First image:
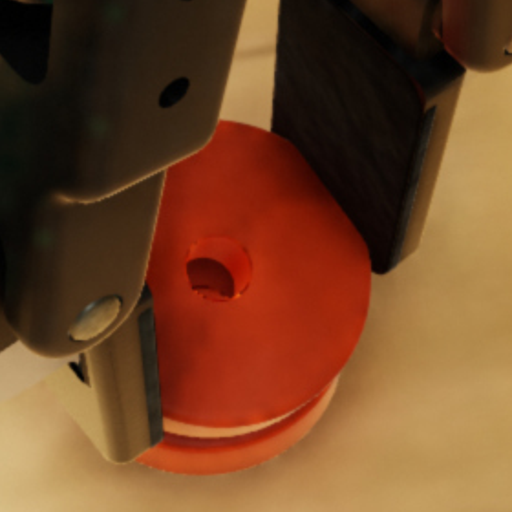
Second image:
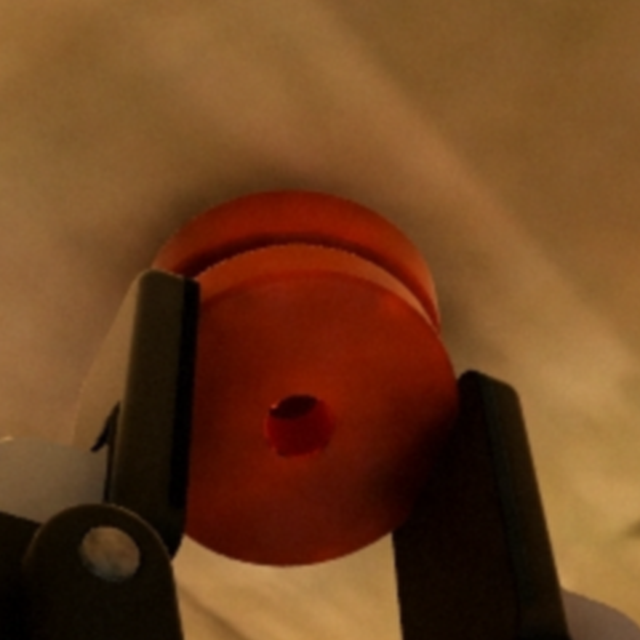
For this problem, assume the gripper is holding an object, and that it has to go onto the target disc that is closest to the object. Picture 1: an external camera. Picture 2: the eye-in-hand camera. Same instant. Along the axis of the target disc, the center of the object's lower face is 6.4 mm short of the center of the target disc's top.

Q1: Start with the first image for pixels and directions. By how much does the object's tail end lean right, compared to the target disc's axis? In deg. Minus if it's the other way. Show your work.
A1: Leading end at [204, 288]
10 mm back along its center line: [219, 265]
If it were straight, that would be at [205, 245]
The difference has a component of 15.2 px right
At about 8.73 px/mm, that's 15.2 / 8.73 = 1.7 mm
Its tail end leans asin(1.7 / 10) = 10° that way, so its leading end points left
Answer: 10

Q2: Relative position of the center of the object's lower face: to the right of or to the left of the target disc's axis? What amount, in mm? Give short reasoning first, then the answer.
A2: Leading end at [204, 288], target disc at [201, 313]
Gap along the axis ≈ 6.4 mm
Pushed straight on, it lands at [203, 312]
Its miss has a component of 2.1 px right
Scale that way ≈ 7.96 px/mm
Offset = 2.1 / 7.96 = 0.3 mm
Answer: right, 0.3 mm

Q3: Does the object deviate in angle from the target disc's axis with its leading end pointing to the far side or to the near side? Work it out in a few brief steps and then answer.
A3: Leading end at [204, 288]
10 mm back along its center line: [219, 265]
If it were straight, that would be at [205, 245]
The difference has a component of 17.8 px to the near side
At about 7.54 px/mm, that's 17.8 / 7.54 = 2.4 mm
Its tail end leans asin(2.4 / 10) = 14° that way, so its leading end points to the far side
Answer: far side

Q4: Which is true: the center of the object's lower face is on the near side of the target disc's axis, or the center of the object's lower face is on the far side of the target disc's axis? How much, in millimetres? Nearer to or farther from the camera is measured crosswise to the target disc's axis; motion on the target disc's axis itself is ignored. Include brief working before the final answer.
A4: The first image: leading end at [204, 288], target disc at [201, 313]
The second image: leading end at [288, 389], target disc at [289, 354]
Let g be the gap along the axis, d the offset away from the first image's camera, and s the offset to the right in the first image
s ≈ 0.3 mm
In the first image it looks 3.1 mm out along the axis: 0.47 g + 0.88 d = 3.1
In the second image it looks -0.2 mm across the axis (right is positive): -0.9 d - 0.44 s = -0.2
Solving: g = 6.5 mm, d = 0.1 mm
Answer: far side, 0.1 mm
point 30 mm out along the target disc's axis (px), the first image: [204, 180]
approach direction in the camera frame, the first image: [0.01, 0.44, 0.90]
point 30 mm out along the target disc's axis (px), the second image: [290, 545]
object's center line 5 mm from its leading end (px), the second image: [294, 409]
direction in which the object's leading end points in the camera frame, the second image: [-0.15, -0.30, 0.94]
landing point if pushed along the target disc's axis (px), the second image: [288, 353]

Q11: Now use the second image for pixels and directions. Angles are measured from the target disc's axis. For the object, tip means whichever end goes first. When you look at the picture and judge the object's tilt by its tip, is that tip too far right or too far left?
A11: The tip is too far left.
